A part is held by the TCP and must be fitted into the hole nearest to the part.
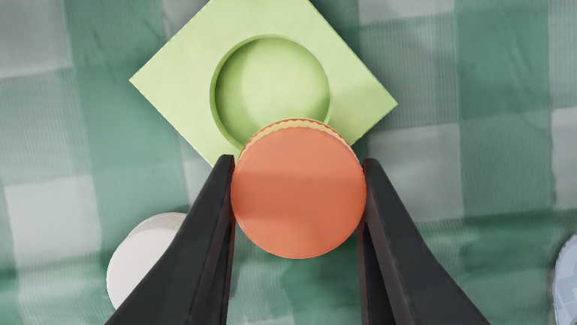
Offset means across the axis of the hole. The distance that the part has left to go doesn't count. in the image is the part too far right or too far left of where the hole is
too far right
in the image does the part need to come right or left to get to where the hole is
left
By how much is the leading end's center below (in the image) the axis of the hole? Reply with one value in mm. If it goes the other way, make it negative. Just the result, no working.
21
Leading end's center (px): [297, 179]
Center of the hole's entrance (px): [271, 97]
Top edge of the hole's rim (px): [271, 33]
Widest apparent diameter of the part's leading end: 124 px
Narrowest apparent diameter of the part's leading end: 120 px
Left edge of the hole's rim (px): [209, 97]
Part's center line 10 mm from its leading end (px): [297, 188]
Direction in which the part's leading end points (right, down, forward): [0.00, -0.19, 0.98]
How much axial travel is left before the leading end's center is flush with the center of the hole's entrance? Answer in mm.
Hard to tell when looking along the axis: roughly 0 to 14 mm. A side view would help.
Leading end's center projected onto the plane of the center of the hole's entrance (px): [296, 172]
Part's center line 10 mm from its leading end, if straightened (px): [298, 188]
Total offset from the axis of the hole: 22 mm
